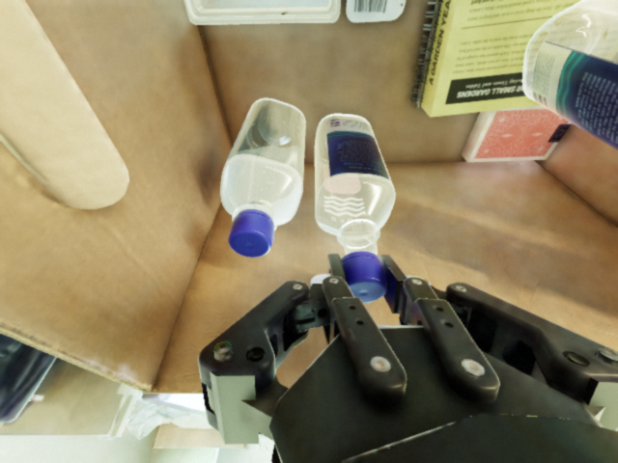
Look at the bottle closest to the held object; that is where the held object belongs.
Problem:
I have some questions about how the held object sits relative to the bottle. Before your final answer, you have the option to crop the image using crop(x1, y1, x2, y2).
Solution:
crop(300, 220, 400, 320)
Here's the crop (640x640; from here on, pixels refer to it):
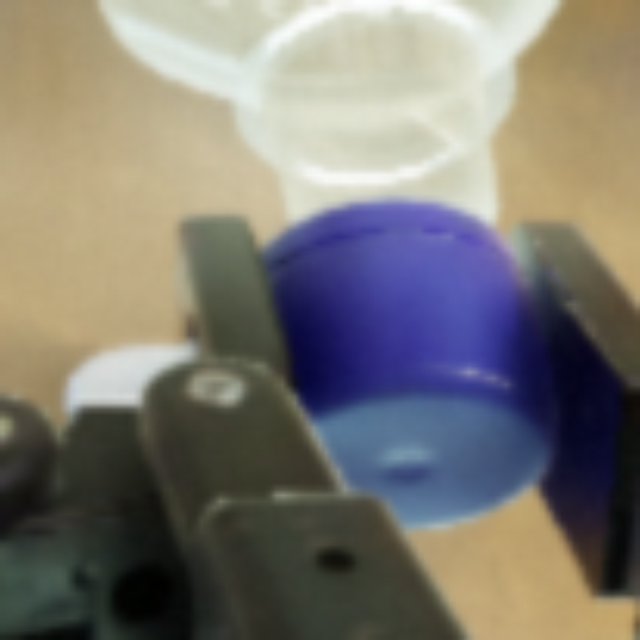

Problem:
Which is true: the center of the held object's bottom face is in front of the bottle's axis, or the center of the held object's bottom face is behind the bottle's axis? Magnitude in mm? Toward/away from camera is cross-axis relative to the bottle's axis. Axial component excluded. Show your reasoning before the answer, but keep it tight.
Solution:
Leading end at [377, 281], bottle at [393, 216]
Gap along the axis ≈ 13.3 mm
Pushed straight on, it lands at [362, 183]
Its miss has a component of 37.1 px toward the viewer
Scale that way ≈ 5.53 px/mm
Offset = 37.1 / 5.53 = 6.7 mm
Answer: in front, 6.7 mm

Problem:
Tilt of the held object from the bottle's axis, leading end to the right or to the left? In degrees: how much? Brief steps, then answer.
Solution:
Leading end at [377, 281]
20 mm back along its center line: [404, 449]
If it were straight, that would be at [404, 451]
The difference has a component of 0.1 px to the left
At about 10.68 px/mm, that's 0.1 / 10.68 = 0.0 mm
Its rear end leans asin(0.0 / 20) = 0° that way
Answer: 0°
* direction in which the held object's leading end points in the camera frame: [0.02, -0.71, 0.70]
